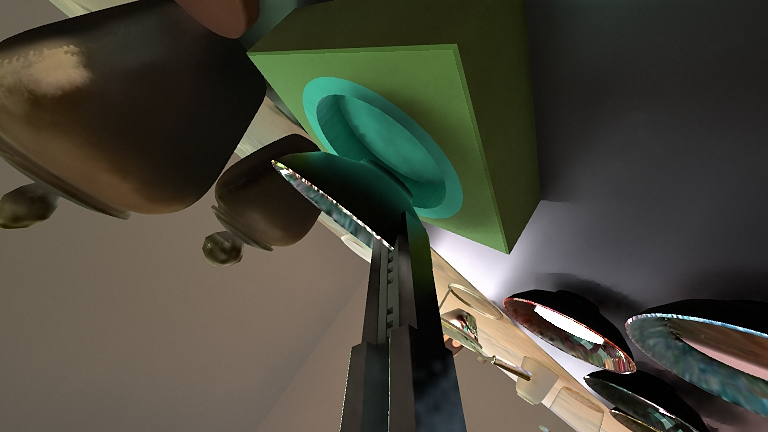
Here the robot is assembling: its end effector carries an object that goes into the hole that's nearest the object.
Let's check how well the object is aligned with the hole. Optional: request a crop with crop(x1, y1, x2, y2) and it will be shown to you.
crop(270, 0, 580, 310)
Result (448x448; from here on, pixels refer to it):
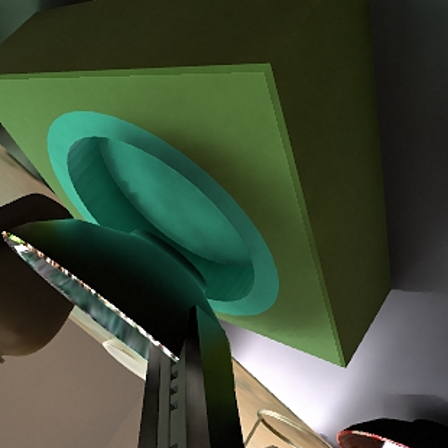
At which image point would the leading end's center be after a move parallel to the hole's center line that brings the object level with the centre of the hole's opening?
(182, 244)
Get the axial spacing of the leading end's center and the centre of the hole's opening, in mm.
7 mm
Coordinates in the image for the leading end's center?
(170, 260)
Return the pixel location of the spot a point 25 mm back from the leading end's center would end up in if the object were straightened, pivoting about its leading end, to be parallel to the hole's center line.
(122, 322)
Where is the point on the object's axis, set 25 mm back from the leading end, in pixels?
(120, 322)
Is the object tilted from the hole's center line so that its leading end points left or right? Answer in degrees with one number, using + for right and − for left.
1
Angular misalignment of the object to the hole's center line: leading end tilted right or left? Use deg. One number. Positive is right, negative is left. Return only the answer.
1
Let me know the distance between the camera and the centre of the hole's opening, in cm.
15.2 cm
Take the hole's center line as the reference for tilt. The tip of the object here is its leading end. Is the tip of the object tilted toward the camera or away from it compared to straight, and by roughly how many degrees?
Toward the camera, 7°
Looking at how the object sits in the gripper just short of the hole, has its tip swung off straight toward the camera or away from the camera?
Its tip has swung 7° toward the camera.
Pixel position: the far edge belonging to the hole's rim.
(136, 260)
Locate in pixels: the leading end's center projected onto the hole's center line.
(144, 245)
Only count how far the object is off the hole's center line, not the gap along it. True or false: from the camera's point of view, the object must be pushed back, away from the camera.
True
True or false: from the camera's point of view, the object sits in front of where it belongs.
True
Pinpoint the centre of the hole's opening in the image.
(156, 229)
